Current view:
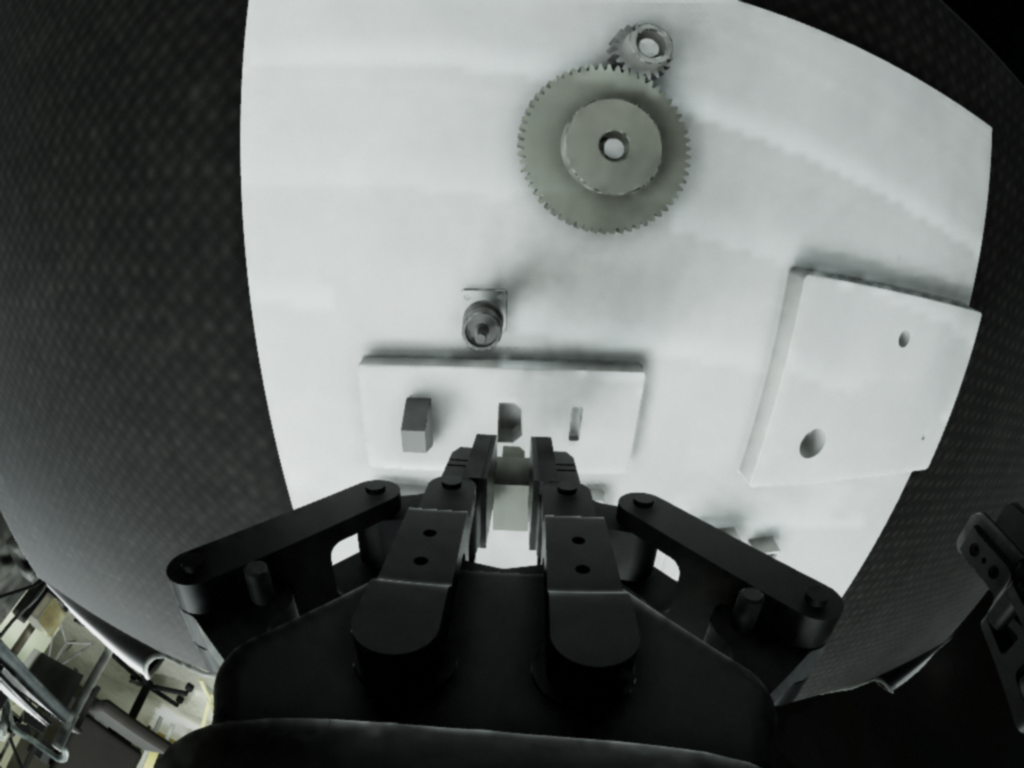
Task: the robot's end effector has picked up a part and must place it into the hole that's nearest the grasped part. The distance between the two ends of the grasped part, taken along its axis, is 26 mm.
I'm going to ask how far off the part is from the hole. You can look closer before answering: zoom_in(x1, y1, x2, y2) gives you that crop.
zoom_in(400, 390, 560, 550)
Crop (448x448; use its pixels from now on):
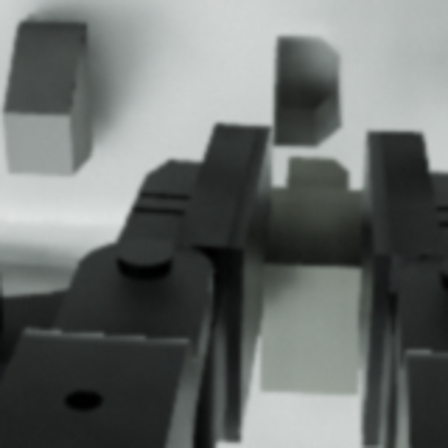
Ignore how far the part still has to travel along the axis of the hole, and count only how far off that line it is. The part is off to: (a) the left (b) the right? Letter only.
b
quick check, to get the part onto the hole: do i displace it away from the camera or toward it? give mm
toward the camera, 7.9 mm
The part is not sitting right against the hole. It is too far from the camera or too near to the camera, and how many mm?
Too far from the camera, by 7.9 mm.
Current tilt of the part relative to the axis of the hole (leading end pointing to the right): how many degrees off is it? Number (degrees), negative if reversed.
3.3
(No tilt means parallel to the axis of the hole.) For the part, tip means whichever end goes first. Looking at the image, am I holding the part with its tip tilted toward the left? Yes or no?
No
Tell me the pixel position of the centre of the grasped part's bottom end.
(318, 207)
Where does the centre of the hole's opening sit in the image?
(309, 93)
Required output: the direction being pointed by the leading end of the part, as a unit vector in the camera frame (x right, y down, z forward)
[0.04, -0.44, 0.90]
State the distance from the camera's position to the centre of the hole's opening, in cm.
19.0 cm
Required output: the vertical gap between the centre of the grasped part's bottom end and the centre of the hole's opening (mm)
18.2 mm
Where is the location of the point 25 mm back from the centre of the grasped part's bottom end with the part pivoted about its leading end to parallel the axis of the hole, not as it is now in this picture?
(322, 322)
